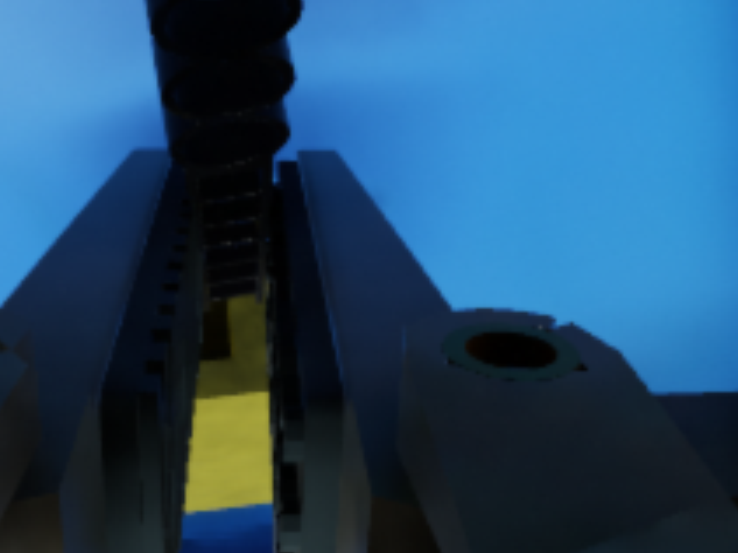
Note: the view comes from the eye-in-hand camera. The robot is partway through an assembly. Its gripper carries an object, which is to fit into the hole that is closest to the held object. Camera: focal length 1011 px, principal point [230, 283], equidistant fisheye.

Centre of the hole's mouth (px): [181, 327]
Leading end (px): [230, 289]
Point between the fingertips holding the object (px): [234, 253]
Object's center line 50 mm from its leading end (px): [224, 93]
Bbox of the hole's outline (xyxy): [127, 287, 236, 369]
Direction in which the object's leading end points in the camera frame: [0.01, 0.30, 0.95]
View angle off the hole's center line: 29 degrees
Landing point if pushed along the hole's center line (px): [231, 312]
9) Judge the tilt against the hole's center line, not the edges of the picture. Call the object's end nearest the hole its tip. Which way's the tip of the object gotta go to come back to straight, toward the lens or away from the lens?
Toward
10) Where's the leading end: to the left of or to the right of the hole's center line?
Right
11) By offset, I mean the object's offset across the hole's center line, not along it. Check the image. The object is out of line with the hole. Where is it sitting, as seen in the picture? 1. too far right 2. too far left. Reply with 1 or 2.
1
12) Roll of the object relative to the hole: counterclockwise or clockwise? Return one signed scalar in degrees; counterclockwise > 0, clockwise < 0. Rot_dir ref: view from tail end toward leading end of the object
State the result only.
+3
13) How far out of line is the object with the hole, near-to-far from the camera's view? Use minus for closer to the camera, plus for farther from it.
+1 mm
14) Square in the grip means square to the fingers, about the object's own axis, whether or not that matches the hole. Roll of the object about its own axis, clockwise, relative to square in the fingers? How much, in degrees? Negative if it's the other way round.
-10
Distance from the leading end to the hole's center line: 0.7 cm
